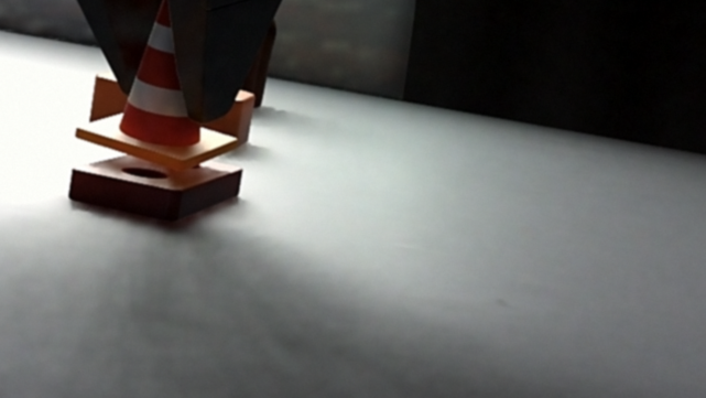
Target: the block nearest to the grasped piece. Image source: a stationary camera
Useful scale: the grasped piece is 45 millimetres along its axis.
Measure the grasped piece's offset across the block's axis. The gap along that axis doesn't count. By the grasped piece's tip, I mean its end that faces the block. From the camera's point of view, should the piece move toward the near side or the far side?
Toward the near side.
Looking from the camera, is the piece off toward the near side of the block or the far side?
Far side
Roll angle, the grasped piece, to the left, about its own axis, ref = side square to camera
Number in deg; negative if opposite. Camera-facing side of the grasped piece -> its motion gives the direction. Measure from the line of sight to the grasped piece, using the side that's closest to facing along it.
+27.2
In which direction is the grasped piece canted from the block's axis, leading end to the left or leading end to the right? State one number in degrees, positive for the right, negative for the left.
-1.0
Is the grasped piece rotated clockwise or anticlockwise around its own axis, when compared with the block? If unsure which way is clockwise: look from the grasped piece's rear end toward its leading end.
Clockwise
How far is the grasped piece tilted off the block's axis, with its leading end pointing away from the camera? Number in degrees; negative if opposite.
+7.6
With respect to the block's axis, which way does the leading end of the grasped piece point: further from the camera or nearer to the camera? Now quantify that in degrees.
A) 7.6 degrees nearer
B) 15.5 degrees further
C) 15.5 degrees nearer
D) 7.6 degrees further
D
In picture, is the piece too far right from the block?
No
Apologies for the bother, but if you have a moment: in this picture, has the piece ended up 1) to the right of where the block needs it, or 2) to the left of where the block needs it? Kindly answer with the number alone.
2
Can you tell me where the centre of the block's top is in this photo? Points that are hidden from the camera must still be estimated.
(163, 167)
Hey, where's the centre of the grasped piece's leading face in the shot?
(158, 143)
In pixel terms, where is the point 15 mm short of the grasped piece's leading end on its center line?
(168, 82)
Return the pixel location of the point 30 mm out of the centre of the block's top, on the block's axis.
(182, 39)
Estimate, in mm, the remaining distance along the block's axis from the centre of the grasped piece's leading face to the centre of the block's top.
4.6 mm
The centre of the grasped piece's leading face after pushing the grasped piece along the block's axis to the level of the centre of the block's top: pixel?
(155, 162)
